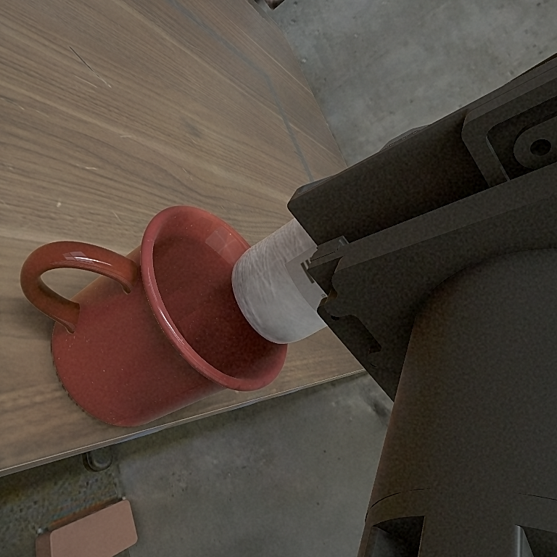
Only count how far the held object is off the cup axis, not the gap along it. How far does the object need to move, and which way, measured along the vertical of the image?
12.4 mm toward the top
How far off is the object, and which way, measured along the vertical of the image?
12.4 mm toward the bottom
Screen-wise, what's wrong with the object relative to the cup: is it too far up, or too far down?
It's too far down on the screen.
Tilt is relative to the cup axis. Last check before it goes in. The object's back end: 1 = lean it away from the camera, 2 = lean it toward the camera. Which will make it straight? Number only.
2
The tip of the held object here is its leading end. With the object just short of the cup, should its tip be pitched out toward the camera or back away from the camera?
Back away from the camera
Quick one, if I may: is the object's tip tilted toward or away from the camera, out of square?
Toward
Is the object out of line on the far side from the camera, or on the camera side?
On the far side from the camera, 10.0 mm.
